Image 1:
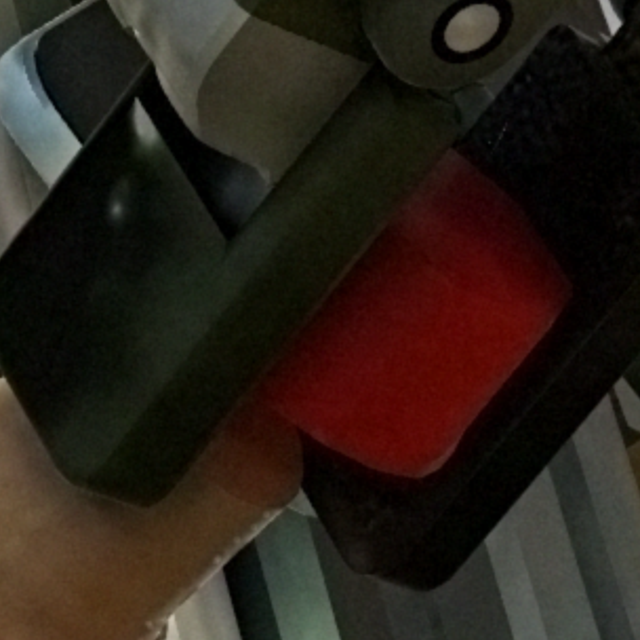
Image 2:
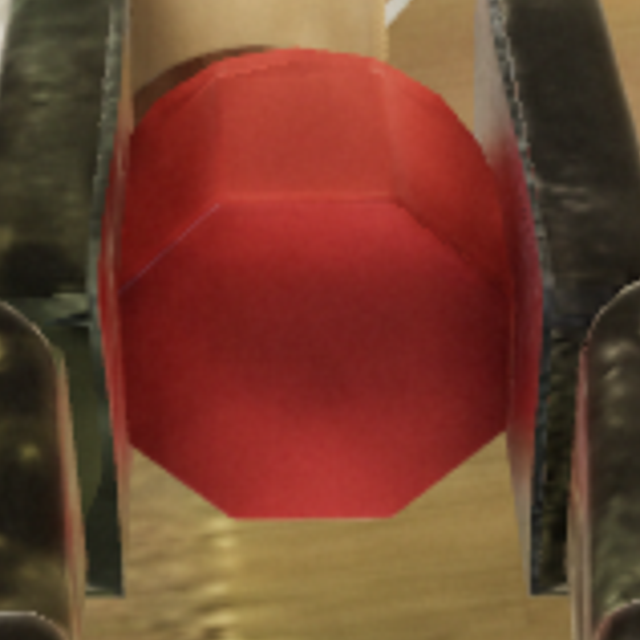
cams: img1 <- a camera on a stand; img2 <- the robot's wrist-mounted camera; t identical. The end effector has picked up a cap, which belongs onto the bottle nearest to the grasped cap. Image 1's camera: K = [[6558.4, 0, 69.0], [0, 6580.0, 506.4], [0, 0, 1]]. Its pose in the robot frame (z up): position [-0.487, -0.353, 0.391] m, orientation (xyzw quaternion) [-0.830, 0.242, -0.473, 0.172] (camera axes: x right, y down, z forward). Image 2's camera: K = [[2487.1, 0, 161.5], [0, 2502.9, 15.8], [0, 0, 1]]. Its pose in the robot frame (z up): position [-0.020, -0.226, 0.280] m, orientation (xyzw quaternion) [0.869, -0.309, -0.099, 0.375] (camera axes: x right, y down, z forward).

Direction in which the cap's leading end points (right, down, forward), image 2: [0.01, -0.51, 0.86]
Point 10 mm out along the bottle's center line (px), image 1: (321, 323)
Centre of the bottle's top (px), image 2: (249, 143)
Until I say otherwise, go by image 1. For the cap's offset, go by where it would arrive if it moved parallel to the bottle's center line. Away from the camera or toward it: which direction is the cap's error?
Away from the camera.
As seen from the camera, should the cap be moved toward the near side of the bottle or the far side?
near
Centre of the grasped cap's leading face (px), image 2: (300, 213)
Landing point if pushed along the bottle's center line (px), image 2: (290, 136)
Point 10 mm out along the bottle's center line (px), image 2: (263, 268)
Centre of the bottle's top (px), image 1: (218, 399)
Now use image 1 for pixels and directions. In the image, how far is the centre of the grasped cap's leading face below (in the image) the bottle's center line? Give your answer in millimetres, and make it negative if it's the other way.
1.3
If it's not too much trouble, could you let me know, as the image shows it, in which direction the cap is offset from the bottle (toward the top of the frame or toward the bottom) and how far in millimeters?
Toward the bottom of the frame, 1.3 mm
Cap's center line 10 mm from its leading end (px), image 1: (392, 253)
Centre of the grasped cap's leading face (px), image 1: (306, 359)
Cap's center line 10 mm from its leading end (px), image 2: (306, 314)
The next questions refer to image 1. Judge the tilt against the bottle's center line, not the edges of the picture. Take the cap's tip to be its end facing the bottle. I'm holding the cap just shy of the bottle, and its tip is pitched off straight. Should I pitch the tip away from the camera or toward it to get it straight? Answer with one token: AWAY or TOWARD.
AWAY
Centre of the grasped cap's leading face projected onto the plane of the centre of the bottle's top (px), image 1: (241, 406)
